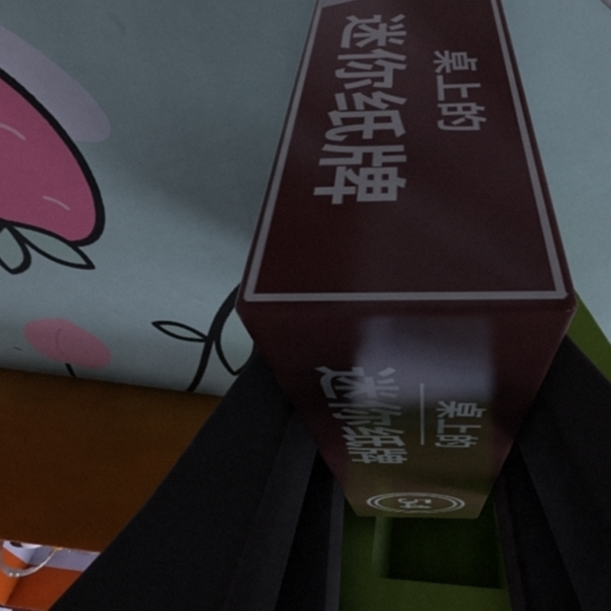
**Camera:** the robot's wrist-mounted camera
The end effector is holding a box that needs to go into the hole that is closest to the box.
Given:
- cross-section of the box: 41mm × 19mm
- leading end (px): [415, 389]
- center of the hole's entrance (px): [447, 439]
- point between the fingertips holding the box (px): [408, 302]
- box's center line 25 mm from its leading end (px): [413, 319]
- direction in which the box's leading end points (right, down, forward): [0.06, 0.62, 0.78]
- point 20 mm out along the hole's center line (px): [451, 379]
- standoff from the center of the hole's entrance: 9.2 mm
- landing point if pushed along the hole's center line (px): [416, 415]
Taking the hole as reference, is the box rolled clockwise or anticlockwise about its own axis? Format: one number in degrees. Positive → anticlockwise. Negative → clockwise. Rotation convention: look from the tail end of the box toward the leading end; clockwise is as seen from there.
3
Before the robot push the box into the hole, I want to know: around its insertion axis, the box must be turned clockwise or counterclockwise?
Clockwise
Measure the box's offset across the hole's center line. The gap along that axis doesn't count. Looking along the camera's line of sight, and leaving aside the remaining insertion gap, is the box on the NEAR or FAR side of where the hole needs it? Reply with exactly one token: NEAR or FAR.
FAR
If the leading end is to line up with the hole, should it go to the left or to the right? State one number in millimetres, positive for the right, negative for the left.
5.9
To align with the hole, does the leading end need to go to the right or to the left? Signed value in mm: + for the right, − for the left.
5.9
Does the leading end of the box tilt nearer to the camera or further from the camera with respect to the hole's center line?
further
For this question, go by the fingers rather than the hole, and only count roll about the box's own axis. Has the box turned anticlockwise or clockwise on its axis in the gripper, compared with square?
clockwise
